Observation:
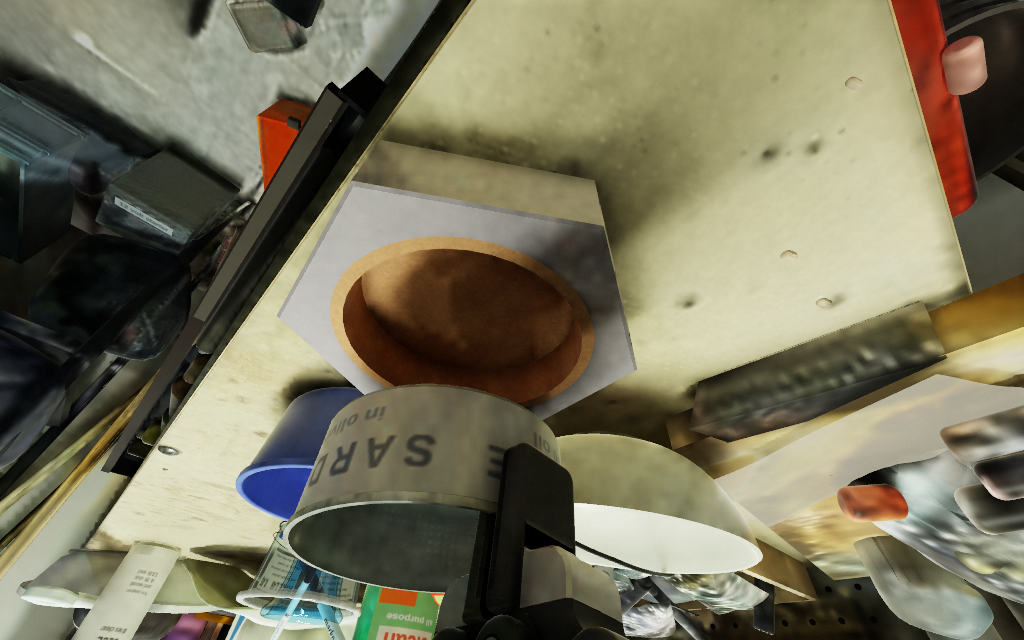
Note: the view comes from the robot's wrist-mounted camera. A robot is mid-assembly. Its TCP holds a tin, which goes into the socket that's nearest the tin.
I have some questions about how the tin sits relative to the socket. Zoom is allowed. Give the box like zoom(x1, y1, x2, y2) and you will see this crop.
zoom(210, 120, 670, 580)
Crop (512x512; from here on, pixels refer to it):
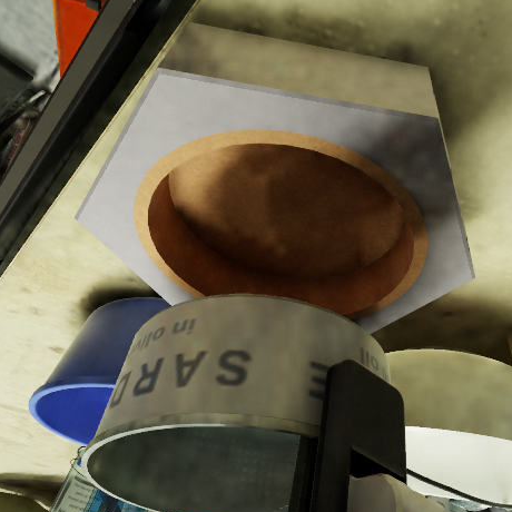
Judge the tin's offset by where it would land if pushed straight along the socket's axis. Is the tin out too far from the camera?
Yes
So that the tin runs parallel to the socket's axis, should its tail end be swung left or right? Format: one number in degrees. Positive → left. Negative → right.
1
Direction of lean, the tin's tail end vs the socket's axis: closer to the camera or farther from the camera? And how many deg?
Closer, 3°
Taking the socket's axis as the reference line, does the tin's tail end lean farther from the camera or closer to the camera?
Closer
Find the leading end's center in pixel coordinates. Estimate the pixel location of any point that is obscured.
(264,367)
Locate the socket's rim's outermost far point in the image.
(270,318)
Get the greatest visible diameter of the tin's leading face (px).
253 px
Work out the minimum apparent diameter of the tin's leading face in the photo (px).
125 px
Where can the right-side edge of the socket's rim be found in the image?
(407,272)
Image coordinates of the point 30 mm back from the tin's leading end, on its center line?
(248,467)
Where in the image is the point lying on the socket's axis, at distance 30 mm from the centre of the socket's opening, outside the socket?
(266,334)
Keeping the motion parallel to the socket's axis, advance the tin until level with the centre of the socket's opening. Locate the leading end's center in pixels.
(275,301)
